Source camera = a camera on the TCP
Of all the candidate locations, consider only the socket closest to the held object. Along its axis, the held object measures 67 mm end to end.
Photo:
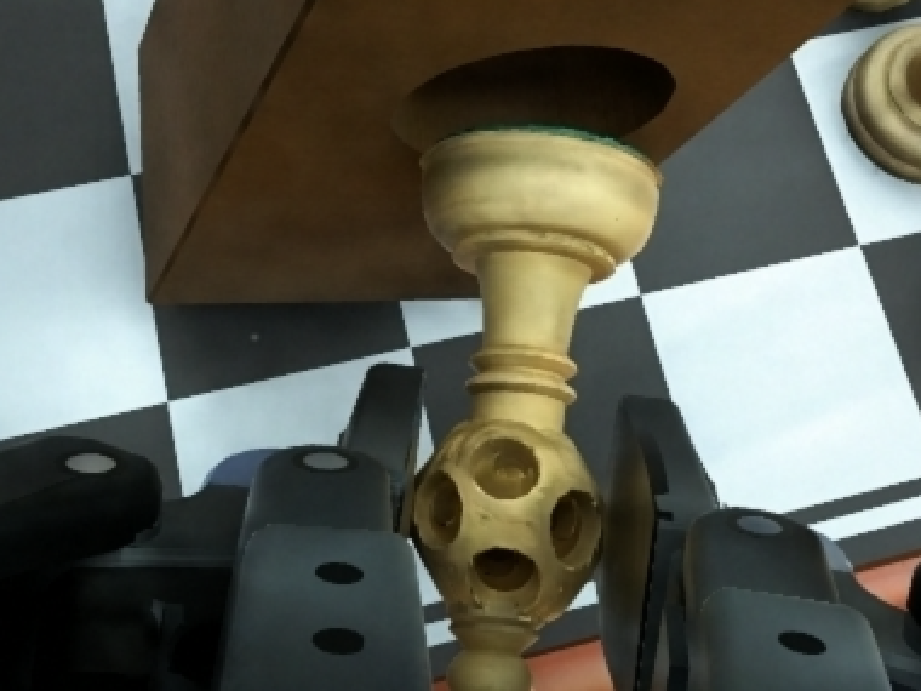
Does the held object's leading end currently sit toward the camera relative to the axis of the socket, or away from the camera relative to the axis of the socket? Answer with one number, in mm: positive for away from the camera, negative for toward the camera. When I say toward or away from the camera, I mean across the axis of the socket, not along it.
9
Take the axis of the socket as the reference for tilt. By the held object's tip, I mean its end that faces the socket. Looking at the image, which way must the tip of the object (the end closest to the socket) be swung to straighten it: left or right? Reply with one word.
left
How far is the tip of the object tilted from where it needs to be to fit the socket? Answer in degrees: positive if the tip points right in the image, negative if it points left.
+13°
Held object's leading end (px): (541, 165)
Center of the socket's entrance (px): (534, 109)
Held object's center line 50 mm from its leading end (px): (504, 597)
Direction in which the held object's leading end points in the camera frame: [0.09, -0.92, 0.38]
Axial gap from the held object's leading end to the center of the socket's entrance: 4 mm
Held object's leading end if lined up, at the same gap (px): (539, 139)
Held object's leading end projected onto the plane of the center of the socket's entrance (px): (537, 137)
